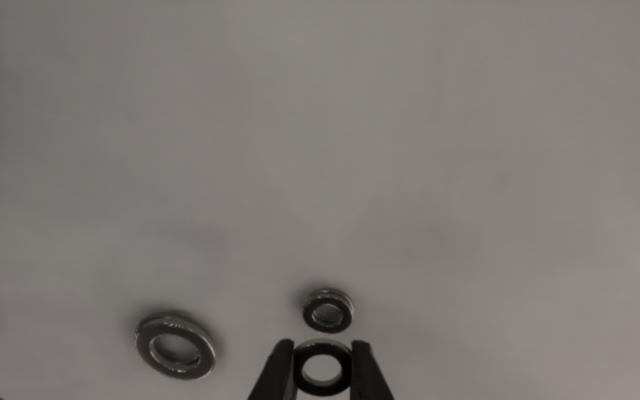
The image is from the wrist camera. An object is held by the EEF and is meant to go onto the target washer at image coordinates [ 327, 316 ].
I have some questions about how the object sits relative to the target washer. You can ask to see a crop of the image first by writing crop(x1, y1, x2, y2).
crop(180, 170, 410, 400)
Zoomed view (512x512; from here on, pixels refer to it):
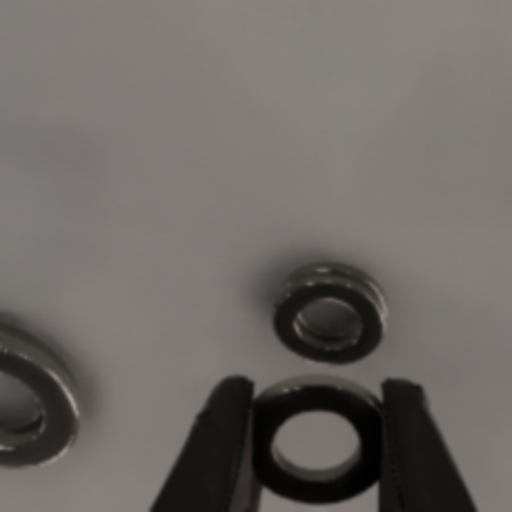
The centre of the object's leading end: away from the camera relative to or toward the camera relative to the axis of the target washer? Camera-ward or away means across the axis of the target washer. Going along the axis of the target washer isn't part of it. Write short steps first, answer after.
Leading end at [316, 435], target washer at [327, 326]
Gap along the axis ≈ 29.6 mm
Pushed straight on, it lands at [332, 276]
Its miss has a component of 49.7 px toward the camera
Scale that way ≈ 4.5 px/mm
Offset = 49.7 / 4.5 = 11.0 mm
Answer: Toward
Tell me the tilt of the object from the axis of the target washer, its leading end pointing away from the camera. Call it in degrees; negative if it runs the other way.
8
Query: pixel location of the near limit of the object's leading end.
[322, 373]
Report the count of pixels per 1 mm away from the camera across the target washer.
4.3
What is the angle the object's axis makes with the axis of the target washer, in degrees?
9°
